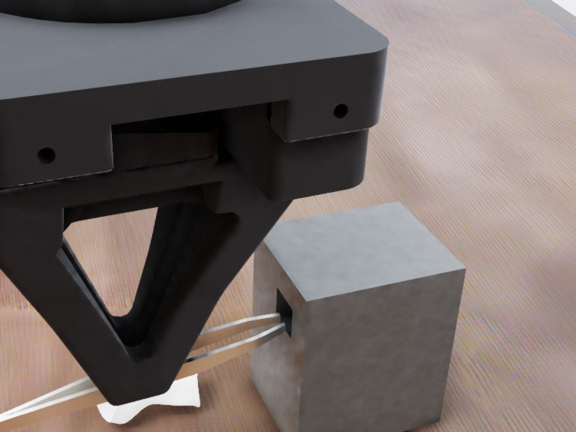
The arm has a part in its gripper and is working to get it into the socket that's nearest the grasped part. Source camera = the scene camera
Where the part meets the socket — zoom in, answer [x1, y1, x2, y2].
[170, 220, 340, 390]
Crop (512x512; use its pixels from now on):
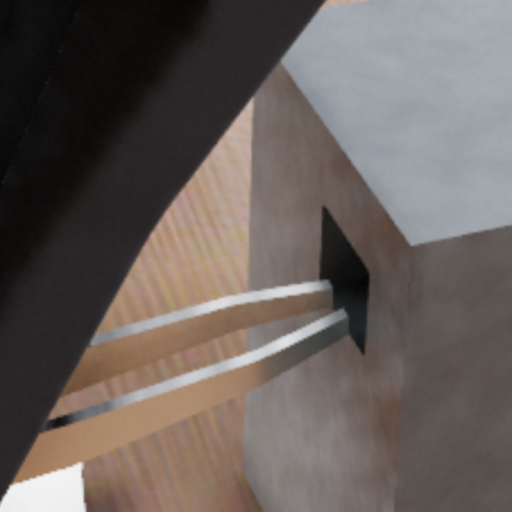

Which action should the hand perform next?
Swing the part's rear end 8° toward the top of the picture and 6° toward the viewer, pivoting on its leading end. Twist it 15° anticlockwise, as seen from its rear end. Move the part 2.2 mm toward the top of the picture and 1.2 mm away from the viewer. Then push it straight in.

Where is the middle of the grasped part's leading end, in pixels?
(338, 307)

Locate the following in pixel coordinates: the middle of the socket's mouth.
(343, 279)

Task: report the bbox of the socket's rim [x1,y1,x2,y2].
[319, 202, 369, 358]

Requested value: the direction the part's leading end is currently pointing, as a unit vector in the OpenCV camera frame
[0.91, -0.30, 0.27]

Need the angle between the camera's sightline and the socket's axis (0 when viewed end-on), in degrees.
71°

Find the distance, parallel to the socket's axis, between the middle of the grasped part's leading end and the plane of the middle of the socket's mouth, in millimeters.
1.4 mm

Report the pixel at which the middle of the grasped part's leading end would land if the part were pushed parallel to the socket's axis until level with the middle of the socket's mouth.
(353, 303)
